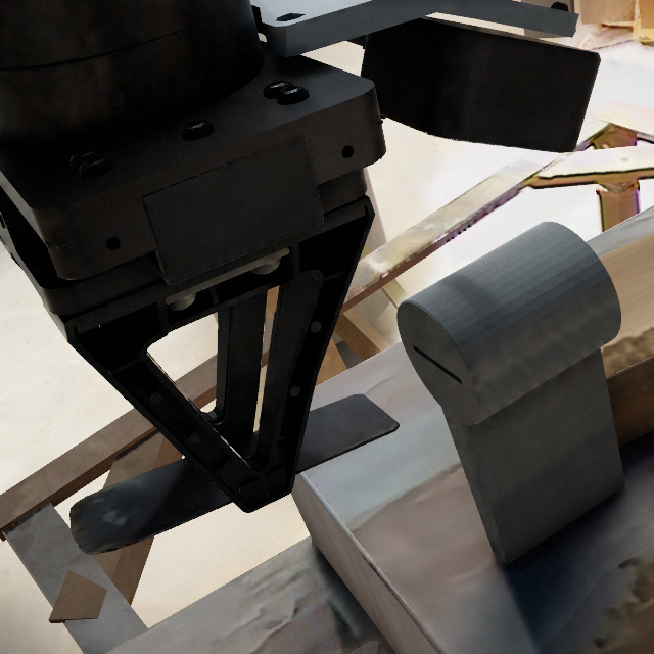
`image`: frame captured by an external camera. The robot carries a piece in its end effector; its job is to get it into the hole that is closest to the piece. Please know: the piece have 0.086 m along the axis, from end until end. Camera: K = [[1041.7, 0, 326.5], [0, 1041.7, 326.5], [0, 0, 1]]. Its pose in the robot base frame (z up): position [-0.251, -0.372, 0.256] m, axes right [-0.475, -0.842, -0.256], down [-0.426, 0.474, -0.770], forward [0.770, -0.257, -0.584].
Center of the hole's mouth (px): [436, 364]
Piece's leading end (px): [381, 409]
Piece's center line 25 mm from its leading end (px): [298, 443]
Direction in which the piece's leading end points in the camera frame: [0.88, -0.32, 0.34]
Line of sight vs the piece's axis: 69 degrees
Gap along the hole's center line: 19.3 mm
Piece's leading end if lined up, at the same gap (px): [377, 399]
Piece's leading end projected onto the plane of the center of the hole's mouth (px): [439, 374]
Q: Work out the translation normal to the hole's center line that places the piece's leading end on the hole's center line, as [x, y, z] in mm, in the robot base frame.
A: [0.4, 0.0, 3.6]
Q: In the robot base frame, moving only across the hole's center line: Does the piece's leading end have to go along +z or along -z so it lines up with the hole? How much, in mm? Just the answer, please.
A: 3.6 mm +z
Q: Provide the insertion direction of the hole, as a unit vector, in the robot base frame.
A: [0.00, -1.00, 0.00]
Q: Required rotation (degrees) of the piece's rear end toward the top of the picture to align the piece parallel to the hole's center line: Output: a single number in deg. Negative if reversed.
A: -8
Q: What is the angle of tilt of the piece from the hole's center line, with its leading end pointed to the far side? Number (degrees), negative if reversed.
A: 6
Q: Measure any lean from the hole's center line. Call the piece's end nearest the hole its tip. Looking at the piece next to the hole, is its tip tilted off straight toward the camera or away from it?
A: Its tip is tilted off away from the camera.
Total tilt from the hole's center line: 10 degrees
